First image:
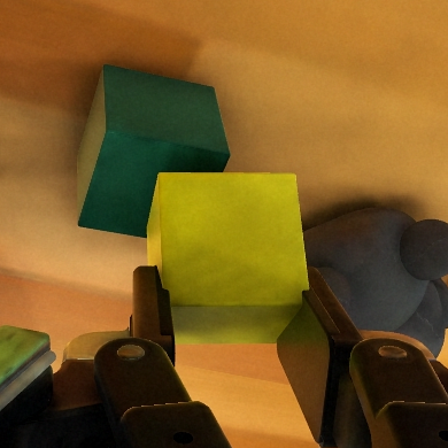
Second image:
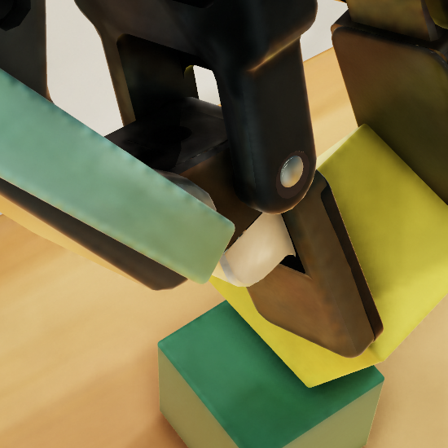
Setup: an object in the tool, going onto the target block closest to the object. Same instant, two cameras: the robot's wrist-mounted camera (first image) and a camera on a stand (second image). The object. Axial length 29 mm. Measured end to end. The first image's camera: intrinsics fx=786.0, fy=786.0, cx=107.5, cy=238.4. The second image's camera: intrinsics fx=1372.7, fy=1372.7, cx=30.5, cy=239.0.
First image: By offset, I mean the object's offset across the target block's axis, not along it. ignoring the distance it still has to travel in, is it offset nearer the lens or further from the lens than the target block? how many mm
nearer the lens, 0.8 mm
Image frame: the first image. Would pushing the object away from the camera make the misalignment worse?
No
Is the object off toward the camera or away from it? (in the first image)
toward
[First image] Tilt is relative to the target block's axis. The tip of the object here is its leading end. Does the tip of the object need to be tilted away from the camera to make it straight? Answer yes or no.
yes
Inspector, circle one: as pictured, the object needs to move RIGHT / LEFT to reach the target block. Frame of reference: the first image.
Left
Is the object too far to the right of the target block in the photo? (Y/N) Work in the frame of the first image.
Y
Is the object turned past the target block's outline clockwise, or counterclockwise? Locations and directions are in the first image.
counterclockwise
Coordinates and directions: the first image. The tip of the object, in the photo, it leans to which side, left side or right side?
right
